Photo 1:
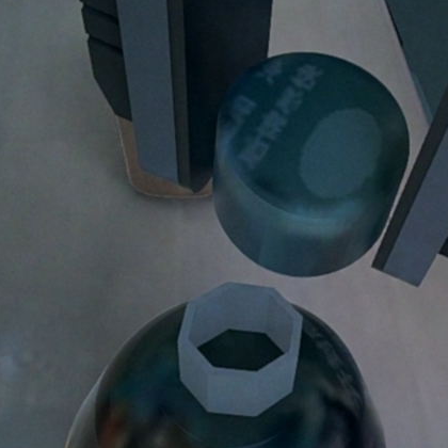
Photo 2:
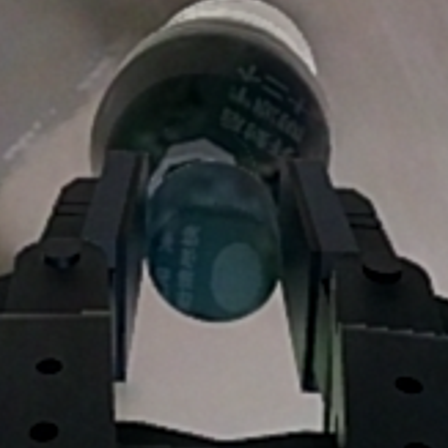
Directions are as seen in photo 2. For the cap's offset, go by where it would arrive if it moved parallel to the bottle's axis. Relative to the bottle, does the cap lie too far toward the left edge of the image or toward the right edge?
It lies too far toward the right edge.
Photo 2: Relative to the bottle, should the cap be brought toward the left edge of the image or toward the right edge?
It should be brought toward the left edge.
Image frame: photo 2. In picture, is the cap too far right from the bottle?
Yes
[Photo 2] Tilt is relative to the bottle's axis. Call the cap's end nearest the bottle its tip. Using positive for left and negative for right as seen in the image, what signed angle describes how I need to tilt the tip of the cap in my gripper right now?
-8°
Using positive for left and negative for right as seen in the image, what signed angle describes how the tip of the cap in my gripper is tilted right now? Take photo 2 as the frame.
8°
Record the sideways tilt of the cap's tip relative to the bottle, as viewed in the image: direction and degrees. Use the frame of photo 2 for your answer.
Left, 8°
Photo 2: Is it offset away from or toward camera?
Toward
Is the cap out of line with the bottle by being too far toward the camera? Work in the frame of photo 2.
Yes
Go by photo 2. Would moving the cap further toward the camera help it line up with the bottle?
No
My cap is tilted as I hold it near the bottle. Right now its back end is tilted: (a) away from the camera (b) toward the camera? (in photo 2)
a
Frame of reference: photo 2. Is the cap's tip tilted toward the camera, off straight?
Yes.
